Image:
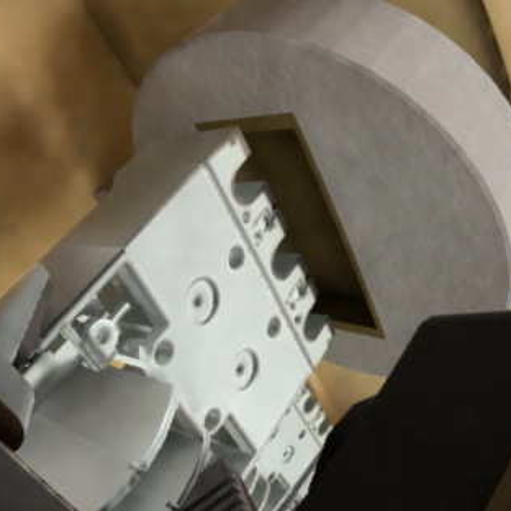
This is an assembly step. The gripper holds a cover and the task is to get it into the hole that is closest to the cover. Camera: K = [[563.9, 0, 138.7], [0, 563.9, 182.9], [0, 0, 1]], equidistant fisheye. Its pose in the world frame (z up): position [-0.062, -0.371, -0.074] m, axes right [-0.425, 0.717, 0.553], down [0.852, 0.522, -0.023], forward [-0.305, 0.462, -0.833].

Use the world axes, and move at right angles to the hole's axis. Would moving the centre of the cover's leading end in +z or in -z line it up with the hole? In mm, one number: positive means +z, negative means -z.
5.0

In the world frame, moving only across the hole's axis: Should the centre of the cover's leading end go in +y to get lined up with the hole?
yes

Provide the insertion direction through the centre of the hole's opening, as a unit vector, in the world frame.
[-0.93, 0.37, 0.00]

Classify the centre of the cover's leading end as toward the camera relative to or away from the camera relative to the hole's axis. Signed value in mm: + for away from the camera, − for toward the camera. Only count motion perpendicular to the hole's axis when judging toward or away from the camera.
-1.7

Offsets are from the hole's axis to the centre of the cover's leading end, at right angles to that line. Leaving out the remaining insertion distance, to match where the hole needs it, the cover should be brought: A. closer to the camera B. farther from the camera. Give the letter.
B

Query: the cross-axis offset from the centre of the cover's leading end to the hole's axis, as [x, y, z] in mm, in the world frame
[3.5, 8.8, 5.0]

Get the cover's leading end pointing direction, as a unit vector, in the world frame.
[-0.92, 0.37, -0.11]

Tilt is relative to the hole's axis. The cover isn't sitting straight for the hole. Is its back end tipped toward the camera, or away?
Toward

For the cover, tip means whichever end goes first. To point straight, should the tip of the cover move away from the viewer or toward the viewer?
toward

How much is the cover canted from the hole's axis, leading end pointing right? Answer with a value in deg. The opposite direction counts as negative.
-3
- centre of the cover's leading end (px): (248, 241)
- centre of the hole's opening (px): (297, 236)
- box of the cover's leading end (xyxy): [151, 125, 335, 332]
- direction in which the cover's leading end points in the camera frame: [0.60, -0.59, 0.54]
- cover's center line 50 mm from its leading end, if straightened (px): (135, 365)
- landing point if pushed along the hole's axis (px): (272, 212)
